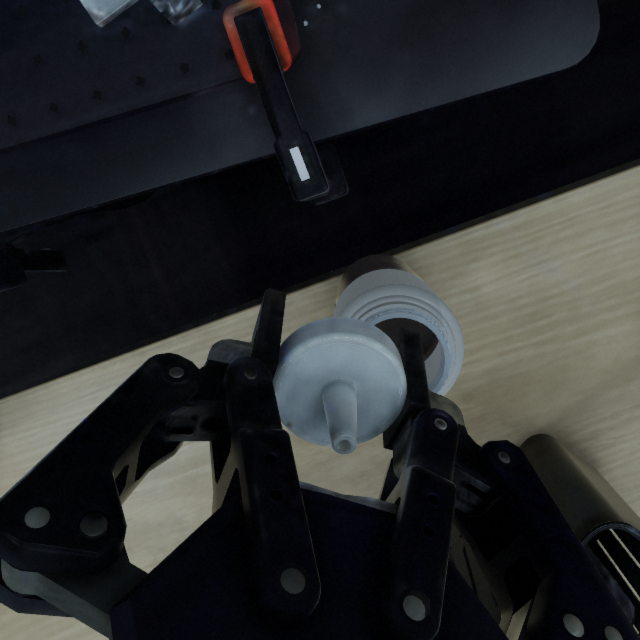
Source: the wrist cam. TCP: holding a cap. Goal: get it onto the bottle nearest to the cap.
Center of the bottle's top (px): [399, 361]
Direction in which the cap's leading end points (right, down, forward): [-0.03, -0.45, 0.89]
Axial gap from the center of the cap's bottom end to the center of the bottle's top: 19.2 mm
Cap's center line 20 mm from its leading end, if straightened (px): [335, 395]
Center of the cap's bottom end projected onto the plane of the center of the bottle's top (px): [338, 358]
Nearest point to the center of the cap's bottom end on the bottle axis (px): [404, 378]

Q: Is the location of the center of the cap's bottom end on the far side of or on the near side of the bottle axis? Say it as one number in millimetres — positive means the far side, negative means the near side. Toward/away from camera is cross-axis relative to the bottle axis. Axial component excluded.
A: -3.3

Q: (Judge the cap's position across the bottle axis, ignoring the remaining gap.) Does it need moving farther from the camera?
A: Yes.

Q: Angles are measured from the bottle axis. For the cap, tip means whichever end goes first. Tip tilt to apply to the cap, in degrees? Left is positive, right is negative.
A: -2.8°

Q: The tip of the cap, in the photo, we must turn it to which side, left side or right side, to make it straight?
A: right

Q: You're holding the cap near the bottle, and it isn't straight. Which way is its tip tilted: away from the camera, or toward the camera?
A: toward

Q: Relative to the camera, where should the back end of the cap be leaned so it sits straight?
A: Toward the camera
